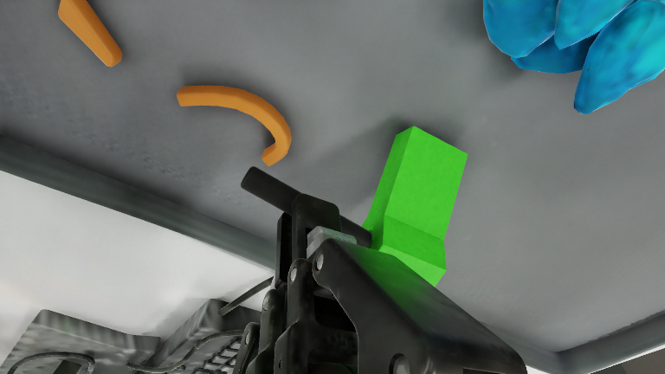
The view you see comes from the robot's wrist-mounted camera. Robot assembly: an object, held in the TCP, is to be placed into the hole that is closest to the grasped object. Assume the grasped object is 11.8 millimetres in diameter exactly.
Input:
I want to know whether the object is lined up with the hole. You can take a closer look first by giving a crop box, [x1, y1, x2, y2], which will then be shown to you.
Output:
[310, 200, 410, 300]
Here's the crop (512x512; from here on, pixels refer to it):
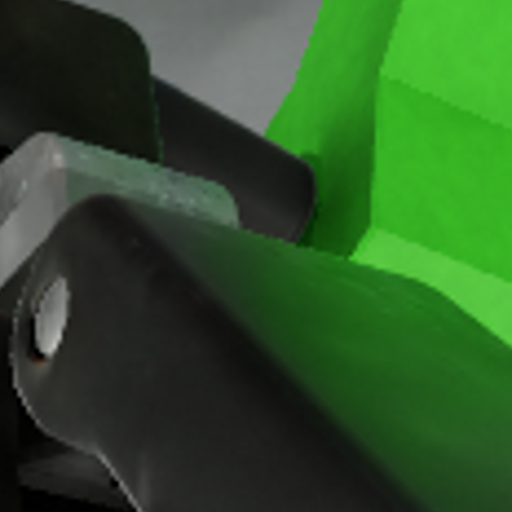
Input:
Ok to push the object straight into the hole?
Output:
Not yet. Tilt the object's tail end 7° down in the image and 2° toward the camera, pivoting on its leading end. Move the object 6.5 mm away from the camera. Then slide it straight in.
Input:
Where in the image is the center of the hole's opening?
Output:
[287, 215]
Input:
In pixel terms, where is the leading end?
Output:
[290, 221]
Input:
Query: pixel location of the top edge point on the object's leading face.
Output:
[317, 168]
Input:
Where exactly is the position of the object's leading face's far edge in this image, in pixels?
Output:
[271, 213]
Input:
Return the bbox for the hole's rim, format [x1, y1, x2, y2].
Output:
[253, 151, 324, 280]
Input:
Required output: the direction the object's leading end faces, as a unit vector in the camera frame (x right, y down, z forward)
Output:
[0.85, 0.49, 0.20]
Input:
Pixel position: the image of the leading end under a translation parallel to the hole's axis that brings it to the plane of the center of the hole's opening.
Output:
[310, 229]
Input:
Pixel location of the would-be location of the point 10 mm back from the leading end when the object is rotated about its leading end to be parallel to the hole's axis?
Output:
[201, 185]
